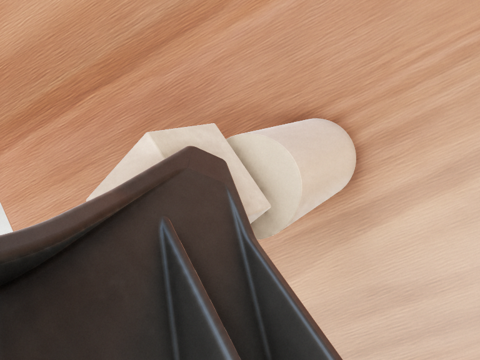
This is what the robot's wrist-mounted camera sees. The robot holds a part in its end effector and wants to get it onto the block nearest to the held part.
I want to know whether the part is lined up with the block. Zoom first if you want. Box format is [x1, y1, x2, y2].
[110, 70, 370, 330]
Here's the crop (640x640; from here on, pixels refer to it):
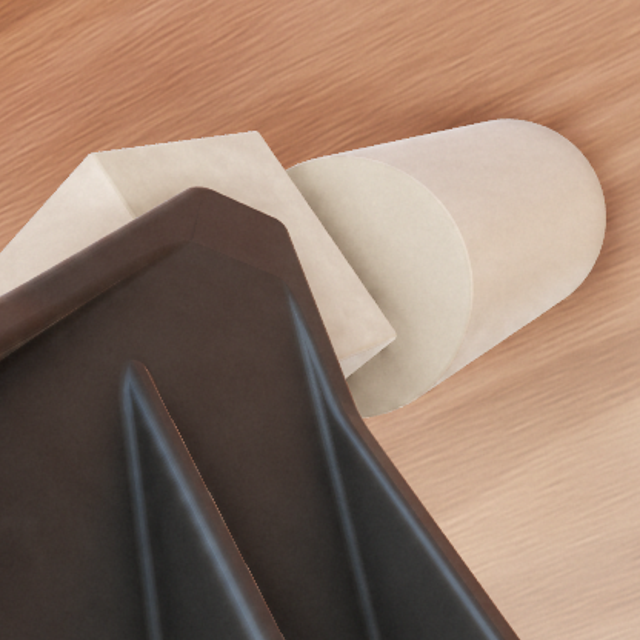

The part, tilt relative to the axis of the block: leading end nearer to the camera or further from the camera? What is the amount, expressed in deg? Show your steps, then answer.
Leading end at [246, 303]
10 mm back along its center line: [194, 321]
If it were straight, that would be at [214, 314]
The difference has a component of 22.6 px further from the camera
At about 8.31 px/mm, that's 22.6 / 8.31 = 2.7 mm
Its rear end leans asin(2.7 / 10) = 16° that way, so its leading end points nearer to the camera
So: nearer, 16°

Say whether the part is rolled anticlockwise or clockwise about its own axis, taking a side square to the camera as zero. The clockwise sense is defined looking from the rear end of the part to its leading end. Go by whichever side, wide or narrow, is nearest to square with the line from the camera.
anticlockwise

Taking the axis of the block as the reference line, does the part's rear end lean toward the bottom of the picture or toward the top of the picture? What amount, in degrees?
0°

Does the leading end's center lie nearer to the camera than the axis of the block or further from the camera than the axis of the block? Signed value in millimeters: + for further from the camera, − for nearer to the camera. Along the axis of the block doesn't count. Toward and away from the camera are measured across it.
10.1

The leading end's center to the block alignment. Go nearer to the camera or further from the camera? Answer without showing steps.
nearer
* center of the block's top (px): [341, 288]
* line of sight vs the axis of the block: 18°
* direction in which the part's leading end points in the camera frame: [0.53, -0.17, 0.83]
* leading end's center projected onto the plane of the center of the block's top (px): [261, 299]
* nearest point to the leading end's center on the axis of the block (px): [329, 292]
